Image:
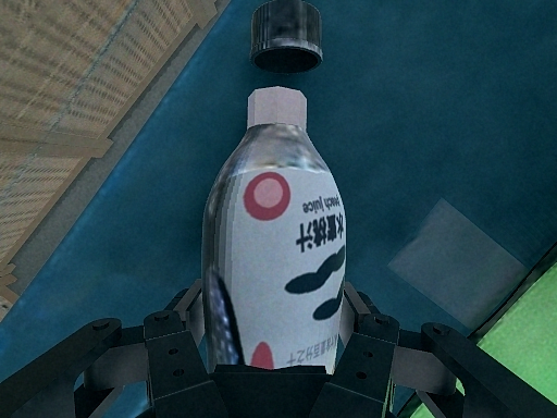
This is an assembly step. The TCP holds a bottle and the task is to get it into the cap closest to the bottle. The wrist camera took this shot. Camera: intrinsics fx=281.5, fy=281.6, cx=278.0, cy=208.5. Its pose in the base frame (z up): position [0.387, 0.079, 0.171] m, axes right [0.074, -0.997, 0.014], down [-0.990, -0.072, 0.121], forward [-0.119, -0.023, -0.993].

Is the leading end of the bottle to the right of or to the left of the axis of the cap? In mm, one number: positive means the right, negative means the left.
-3.9
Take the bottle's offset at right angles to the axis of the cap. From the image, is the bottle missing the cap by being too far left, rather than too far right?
Yes
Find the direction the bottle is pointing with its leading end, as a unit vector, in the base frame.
[0.99, 0.05, -0.09]
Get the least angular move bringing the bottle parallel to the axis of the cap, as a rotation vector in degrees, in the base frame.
[0, -5, 1]
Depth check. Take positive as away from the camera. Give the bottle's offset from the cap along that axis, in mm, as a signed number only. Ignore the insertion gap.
+2.0
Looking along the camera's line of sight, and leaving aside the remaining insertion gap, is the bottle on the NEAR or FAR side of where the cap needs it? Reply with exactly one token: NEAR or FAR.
FAR
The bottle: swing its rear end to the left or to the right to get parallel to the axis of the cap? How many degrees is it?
right, 1 degree
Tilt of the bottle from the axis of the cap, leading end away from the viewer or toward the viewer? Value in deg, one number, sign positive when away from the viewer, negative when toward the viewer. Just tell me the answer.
+5
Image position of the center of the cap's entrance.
[285, 62]
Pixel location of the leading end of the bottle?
[277, 98]
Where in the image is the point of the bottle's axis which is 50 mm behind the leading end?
[275, 202]
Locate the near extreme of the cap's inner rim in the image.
[286, 47]
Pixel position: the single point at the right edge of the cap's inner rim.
[317, 62]
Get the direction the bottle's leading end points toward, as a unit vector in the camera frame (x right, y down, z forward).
[0.02, -1.00, -0.03]
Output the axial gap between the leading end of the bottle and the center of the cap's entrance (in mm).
15.7 mm
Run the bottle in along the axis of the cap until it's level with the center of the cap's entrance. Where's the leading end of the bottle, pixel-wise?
[277, 63]
